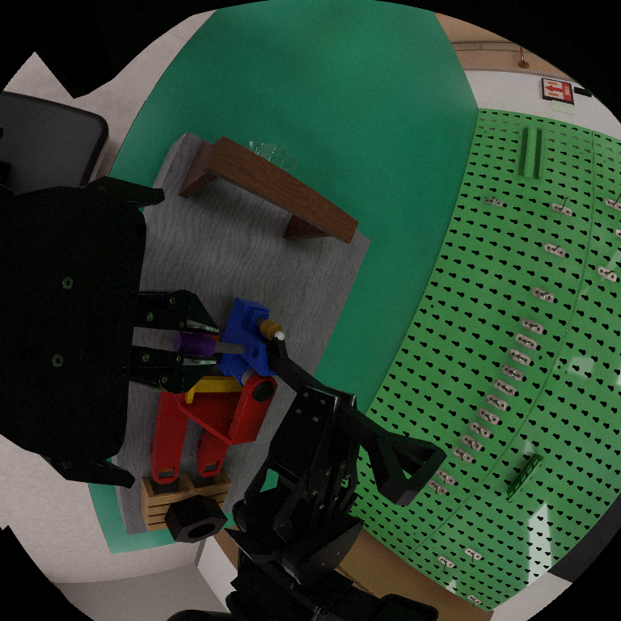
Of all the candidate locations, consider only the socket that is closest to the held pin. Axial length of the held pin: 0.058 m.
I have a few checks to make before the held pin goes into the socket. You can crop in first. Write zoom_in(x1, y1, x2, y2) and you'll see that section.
zoom_in(190, 290, 290, 390)
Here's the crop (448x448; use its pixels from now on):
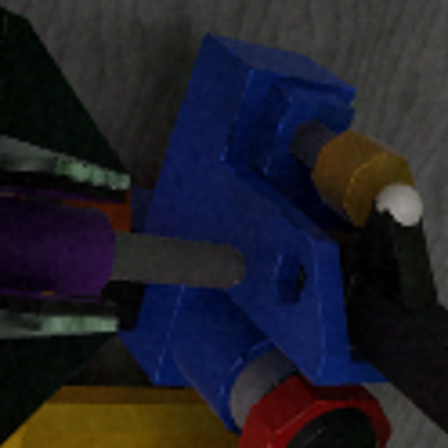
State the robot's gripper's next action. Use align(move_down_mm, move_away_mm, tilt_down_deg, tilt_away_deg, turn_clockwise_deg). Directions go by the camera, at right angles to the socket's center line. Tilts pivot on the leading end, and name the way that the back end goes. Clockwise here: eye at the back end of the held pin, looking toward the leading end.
align(1.3, -10.3, 0, 5, 0)
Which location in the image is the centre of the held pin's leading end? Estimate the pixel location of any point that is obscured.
(236, 267)
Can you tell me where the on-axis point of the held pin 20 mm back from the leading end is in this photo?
(144, 258)
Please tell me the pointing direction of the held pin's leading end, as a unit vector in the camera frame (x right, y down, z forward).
[0.61, 0.17, 0.77]
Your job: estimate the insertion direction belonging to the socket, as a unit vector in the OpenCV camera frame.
[0.68, 0.16, 0.71]
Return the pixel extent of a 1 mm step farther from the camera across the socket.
3.2
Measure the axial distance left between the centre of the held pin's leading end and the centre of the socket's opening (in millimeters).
4.5
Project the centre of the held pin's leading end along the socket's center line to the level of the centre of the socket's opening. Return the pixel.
(257, 269)
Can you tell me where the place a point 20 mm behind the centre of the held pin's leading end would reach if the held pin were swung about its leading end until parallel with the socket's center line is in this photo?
(139, 258)
